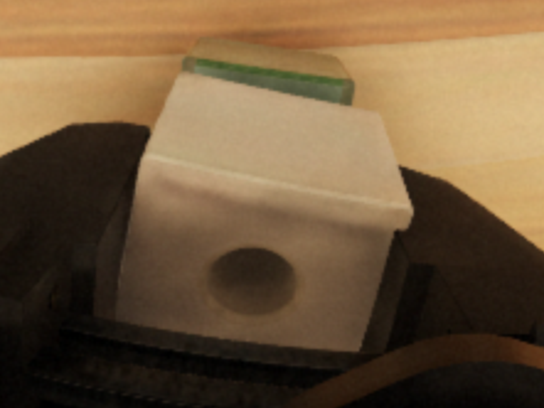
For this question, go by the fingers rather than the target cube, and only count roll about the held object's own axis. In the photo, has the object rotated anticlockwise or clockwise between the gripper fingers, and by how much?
It has rotated 5° clockwise between the fingers.
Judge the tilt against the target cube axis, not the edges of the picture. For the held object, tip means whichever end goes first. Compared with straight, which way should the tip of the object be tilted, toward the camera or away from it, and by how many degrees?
Away from the camera, 9°
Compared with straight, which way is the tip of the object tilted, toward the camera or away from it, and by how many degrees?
Toward the camera, 9°
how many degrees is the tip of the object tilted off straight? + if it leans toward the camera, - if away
+9°
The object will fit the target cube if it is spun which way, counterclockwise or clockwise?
counterclockwise
